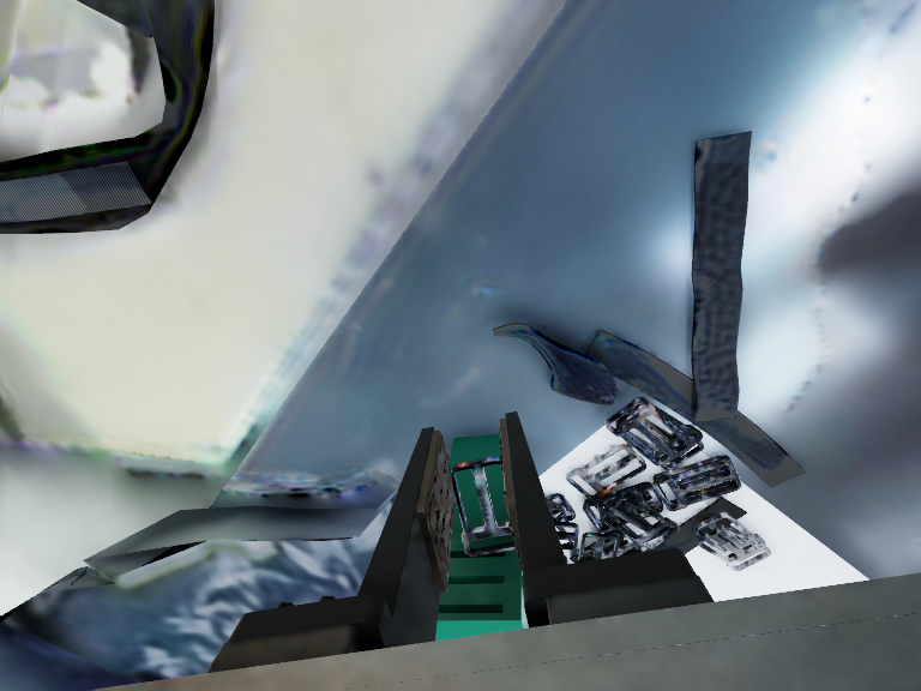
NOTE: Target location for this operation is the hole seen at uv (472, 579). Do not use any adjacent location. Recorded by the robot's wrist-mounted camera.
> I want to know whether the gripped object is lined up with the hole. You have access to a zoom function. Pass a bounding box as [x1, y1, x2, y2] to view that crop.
[410, 410, 620, 620]
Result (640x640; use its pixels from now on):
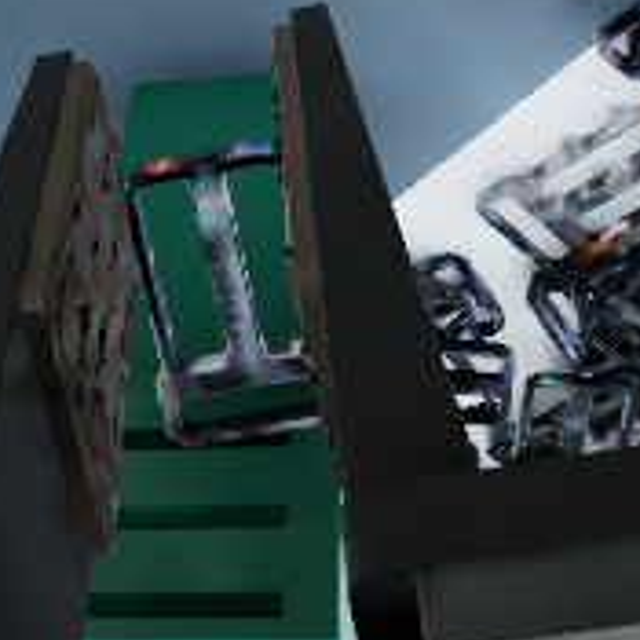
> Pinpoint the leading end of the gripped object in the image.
x=264, y=429
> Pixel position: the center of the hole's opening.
x=190, y=517
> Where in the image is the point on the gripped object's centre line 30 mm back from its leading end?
x=210, y=201
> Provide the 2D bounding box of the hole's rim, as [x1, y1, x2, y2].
[93, 502, 288, 531]
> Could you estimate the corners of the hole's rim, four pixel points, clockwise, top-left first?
x=97, y=507, x=288, y=502, x=286, y=527, x=93, y=531
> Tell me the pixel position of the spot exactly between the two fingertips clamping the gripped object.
x=203, y=140
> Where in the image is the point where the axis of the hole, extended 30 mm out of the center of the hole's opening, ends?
x=134, y=334
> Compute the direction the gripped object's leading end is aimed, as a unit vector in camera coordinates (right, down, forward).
[0.22, 0.94, 0.26]
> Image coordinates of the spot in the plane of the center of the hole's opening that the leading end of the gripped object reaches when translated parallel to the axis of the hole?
x=272, y=458
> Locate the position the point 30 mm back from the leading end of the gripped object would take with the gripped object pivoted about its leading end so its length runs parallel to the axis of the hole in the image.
x=216, y=240
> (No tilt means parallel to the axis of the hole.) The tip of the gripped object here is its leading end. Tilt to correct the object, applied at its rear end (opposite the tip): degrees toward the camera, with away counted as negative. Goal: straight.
12.7°
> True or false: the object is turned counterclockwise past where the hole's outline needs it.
True
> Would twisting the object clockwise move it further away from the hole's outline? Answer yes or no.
No
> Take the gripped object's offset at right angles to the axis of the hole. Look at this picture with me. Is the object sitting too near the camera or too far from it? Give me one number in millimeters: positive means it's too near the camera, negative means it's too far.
-4.0 mm
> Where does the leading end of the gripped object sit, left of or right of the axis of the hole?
right
